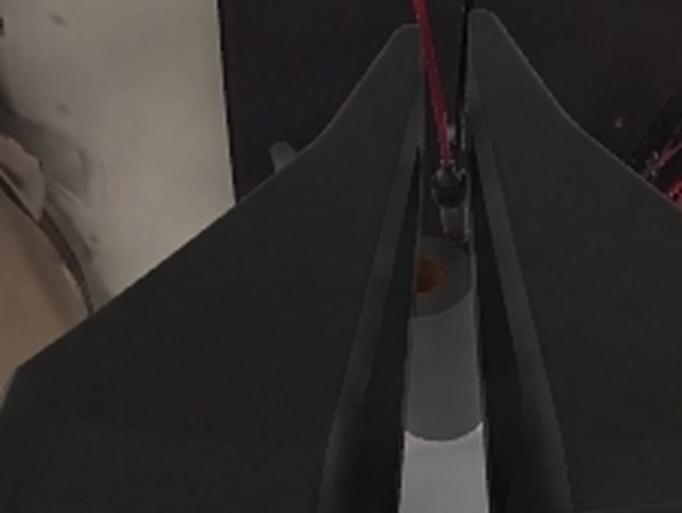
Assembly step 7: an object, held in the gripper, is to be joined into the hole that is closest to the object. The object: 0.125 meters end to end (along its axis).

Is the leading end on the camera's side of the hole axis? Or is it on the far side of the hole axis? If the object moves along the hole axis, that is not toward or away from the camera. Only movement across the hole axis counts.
Far side
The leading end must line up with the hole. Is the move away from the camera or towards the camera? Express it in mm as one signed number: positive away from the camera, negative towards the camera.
-6.6
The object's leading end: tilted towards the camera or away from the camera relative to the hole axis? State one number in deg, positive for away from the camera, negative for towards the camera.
5.5
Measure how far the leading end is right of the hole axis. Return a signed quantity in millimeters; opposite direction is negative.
6.7
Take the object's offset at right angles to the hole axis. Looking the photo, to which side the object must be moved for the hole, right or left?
Left
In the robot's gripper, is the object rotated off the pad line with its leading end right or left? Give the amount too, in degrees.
Right, 4.7°
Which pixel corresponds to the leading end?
(457, 237)
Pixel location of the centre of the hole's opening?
(418, 275)
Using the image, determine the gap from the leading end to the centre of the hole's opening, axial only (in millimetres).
0.4 mm
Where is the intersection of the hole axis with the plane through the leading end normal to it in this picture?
(418, 273)
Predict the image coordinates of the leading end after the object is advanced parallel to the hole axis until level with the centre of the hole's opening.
(457, 239)
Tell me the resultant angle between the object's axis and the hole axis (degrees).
5.5°
